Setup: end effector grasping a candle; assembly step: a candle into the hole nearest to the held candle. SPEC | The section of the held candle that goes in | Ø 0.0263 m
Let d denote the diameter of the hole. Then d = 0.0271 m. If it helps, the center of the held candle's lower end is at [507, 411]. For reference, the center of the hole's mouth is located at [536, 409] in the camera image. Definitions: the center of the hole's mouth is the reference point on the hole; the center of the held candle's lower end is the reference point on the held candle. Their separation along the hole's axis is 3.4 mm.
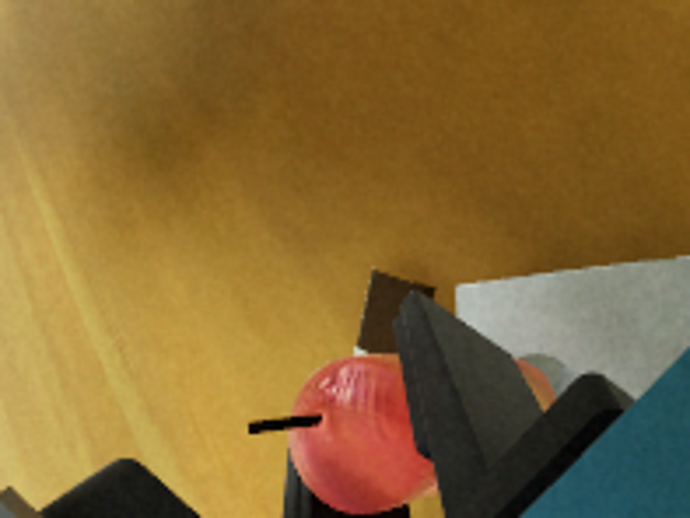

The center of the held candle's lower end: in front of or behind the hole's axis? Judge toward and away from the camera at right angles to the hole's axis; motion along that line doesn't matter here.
behind
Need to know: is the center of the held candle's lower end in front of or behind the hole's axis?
behind
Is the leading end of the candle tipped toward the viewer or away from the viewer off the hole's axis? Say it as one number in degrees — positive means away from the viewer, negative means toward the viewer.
15
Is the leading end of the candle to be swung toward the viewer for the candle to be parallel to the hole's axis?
yes
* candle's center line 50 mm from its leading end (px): [410, 426]
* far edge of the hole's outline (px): [492, 414]
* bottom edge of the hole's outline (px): [542, 466]
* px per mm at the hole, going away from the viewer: 3.4
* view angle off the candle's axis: 21°
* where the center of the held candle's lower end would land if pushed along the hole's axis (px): [515, 410]
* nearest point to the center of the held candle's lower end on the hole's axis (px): [528, 410]
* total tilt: 15°
